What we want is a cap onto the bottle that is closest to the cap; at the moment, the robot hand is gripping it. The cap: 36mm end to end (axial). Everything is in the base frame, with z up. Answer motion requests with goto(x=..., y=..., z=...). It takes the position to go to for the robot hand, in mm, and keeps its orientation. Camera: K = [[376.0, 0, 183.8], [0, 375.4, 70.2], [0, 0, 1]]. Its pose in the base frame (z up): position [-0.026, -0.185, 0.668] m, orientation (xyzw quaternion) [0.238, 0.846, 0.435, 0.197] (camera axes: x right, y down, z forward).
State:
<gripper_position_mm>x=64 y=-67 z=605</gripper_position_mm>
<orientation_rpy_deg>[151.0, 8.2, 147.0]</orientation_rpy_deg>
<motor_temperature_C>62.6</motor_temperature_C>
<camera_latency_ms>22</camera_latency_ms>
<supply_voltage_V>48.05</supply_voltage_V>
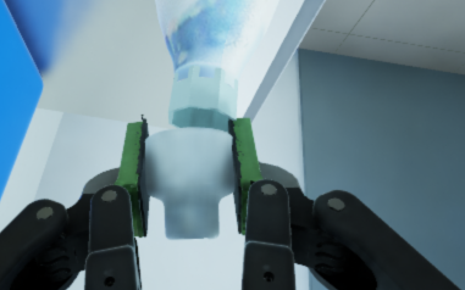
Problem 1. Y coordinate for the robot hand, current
-67 mm
